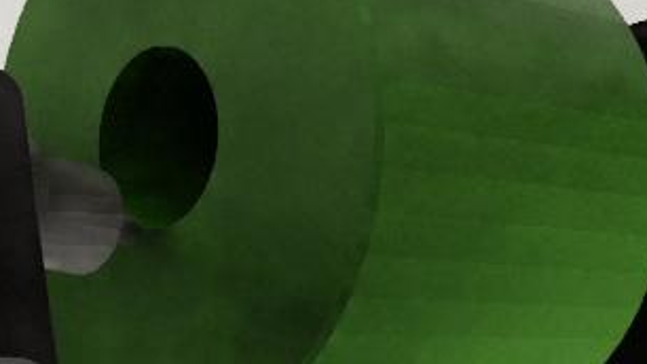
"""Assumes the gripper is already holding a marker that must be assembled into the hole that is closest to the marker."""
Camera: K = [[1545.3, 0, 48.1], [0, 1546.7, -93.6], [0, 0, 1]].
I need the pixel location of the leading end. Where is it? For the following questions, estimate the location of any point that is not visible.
(136, 232)
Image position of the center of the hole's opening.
(155, 136)
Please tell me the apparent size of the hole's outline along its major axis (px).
184
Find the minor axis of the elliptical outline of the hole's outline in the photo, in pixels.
118
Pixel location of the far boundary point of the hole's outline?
(99, 133)
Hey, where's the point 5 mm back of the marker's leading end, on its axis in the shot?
(98, 223)
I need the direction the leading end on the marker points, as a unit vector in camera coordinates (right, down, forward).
[0.73, 0.30, 0.61]
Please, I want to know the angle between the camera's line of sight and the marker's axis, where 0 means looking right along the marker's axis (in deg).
46
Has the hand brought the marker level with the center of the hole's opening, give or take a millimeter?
Yes
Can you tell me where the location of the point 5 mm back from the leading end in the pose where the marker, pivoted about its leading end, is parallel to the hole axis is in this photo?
(94, 230)
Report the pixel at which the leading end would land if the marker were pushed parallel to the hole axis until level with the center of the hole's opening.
(143, 233)
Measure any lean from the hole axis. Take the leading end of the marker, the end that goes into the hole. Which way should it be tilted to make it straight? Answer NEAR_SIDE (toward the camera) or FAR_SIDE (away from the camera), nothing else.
NEAR_SIDE
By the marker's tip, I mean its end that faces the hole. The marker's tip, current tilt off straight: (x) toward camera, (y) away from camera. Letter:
y
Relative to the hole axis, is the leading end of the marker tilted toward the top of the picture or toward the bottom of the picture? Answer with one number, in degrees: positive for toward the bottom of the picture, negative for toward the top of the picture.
7
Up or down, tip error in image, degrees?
Down 7°
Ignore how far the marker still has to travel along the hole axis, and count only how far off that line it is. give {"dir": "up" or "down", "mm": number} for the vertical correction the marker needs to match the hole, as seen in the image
{"dir": "up", "mm": 9.0}
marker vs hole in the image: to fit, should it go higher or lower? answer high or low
high
